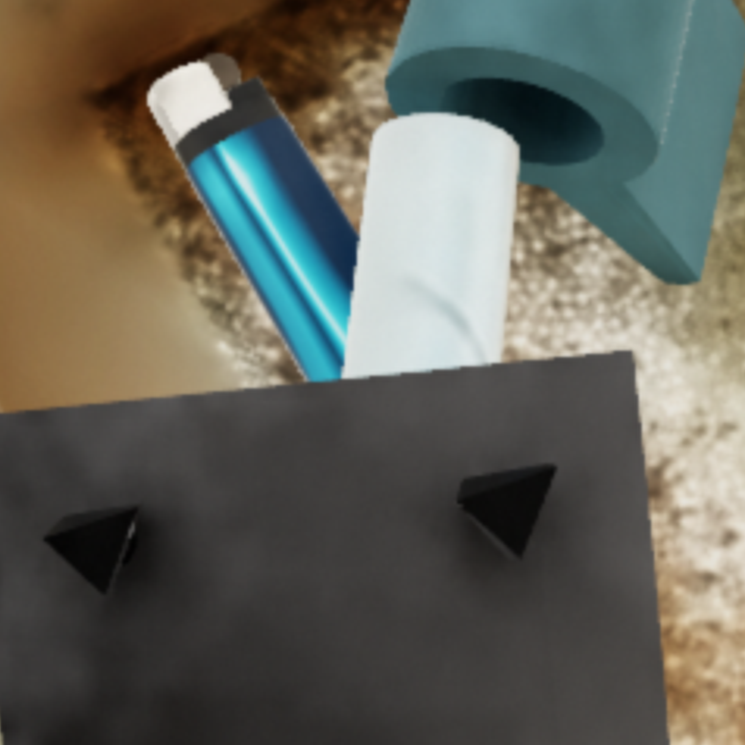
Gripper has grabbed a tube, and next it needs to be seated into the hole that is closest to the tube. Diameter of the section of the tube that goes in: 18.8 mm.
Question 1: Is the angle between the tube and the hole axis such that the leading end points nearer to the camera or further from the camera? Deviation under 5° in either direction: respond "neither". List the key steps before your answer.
If it were straight, the tube would be seen about 65° from end-on
It's seen about 65° from end-on
Its rear end leans 65 - 65 = 0°
So: neither
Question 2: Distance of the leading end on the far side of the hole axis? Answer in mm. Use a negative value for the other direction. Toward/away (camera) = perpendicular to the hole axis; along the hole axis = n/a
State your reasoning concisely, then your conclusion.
Leading end at [446, 144], hole at [520, 123]
Gap along the axis ≈ 4.0 mm
Pushed straight in, it lands at [454, 117]
Its miss has a component of 13.2 px further from the camera
Scale that way ≈ 3.47 px/mm
Offset = 13.2 / 3.47 = 3.8 mm
So: 3.8
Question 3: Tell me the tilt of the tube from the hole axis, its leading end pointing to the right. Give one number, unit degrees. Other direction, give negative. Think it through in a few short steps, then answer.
Leading end at [446, 144]
20 mm back along its center line: [430, 291]
If it were straight, that would be at [404, 286]
The difference has a component of 27.2 px to the right
At about 8.12 px/mm, that's 27.2 / 8.12 = 3.3 mm
Its rear end leans asin(3.3 / 20) = 9° that way, so its leading end points to the left
So: -9
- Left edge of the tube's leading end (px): [372, 135]
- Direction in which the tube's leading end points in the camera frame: [0.11, -0.96, 0.26]
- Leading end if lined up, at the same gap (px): [513, 150]
